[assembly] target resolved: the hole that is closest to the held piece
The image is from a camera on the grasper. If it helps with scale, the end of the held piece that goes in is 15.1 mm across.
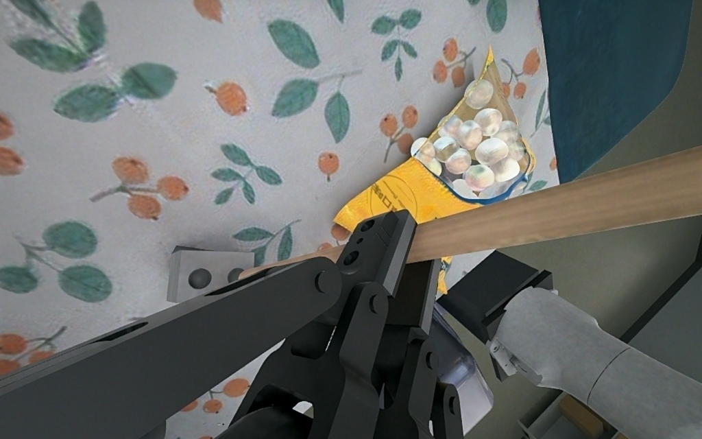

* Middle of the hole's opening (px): (237, 277)
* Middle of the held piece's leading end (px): (247, 279)
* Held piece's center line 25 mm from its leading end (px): (262, 275)
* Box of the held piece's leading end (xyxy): [237, 269, 256, 288]
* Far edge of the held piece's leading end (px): (256, 278)
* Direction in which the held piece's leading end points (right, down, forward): [-0.72, 0.25, 0.65]
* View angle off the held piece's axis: 25°
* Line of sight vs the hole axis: 21°
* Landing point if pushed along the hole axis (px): (239, 279)
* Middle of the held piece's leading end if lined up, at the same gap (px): (244, 276)
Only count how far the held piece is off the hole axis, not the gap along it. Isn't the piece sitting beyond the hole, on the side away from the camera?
Yes
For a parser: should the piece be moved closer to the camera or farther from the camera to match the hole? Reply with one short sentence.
It should be moved closer to the camera.
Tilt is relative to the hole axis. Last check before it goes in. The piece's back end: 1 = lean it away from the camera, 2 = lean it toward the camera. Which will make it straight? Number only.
2
